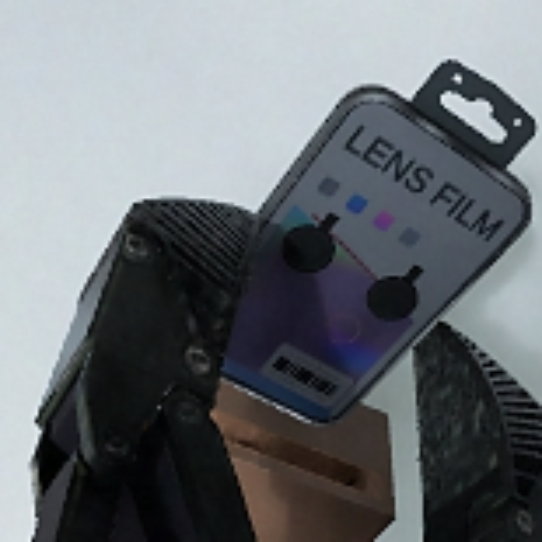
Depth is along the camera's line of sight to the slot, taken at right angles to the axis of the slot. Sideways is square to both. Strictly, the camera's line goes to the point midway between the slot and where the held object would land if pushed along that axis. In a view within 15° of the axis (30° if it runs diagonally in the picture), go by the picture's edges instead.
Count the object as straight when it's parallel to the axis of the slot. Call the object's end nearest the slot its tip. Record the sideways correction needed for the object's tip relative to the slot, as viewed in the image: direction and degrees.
Right, 5°
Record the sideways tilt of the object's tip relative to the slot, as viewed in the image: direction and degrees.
Left, 5°
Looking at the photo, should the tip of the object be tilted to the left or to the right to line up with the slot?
To the right.
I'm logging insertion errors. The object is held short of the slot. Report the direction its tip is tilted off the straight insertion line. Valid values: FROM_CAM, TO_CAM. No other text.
TO_CAM
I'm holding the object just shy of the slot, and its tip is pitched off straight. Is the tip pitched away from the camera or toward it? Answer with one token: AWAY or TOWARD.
TOWARD
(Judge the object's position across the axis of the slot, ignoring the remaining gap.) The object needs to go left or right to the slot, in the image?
Right
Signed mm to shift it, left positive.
-20 mm
